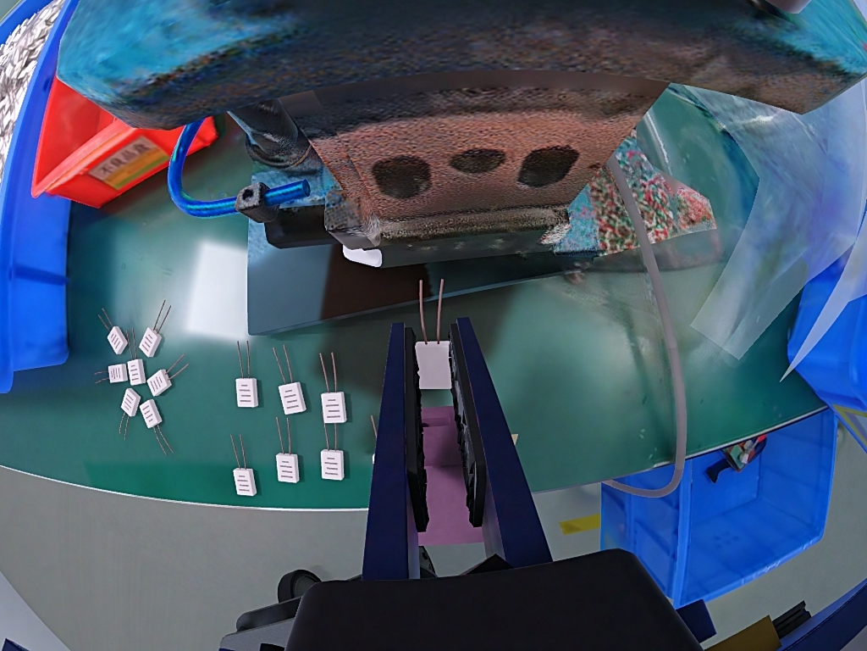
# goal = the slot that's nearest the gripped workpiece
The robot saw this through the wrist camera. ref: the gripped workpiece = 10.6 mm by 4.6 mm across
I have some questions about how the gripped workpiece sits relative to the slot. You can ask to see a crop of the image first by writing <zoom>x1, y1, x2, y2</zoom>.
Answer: <zoom>340, 270, 570, 500</zoom>
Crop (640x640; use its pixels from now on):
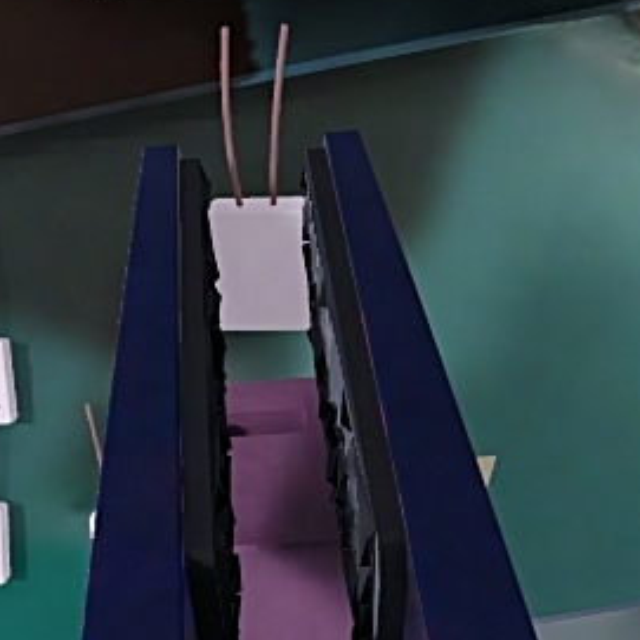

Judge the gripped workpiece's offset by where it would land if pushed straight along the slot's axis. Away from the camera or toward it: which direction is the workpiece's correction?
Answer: Away from the camera.

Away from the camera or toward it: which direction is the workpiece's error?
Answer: Toward the camera.

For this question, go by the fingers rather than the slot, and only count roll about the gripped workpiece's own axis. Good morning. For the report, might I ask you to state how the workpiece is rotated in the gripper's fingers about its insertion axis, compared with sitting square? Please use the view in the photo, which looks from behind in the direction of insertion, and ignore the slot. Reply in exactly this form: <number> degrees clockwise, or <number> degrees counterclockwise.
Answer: 10 degrees clockwise

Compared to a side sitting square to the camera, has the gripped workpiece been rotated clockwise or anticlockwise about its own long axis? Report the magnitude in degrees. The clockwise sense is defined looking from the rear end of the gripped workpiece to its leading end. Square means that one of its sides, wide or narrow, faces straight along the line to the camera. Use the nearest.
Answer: Clockwise, 9 deg

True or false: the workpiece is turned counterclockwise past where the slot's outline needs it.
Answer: False

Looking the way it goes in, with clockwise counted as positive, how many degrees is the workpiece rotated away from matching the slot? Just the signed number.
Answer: +6

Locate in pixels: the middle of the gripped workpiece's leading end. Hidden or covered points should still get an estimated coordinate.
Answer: (266, 322)

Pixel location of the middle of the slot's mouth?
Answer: (261, 423)

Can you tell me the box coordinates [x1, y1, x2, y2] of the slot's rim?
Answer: [214, 408, 307, 437]

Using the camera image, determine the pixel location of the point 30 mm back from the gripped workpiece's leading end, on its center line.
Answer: (246, 67)

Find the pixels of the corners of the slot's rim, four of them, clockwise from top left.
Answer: (216, 413), (306, 408), (307, 432), (214, 437)

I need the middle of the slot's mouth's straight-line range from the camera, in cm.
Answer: 13.8 cm

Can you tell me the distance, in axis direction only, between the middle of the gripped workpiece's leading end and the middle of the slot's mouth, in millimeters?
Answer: 16.6 mm

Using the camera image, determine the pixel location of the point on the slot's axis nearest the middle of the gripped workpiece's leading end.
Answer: (249, 304)

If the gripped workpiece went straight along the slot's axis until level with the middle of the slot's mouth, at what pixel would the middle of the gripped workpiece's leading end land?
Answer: (277, 442)
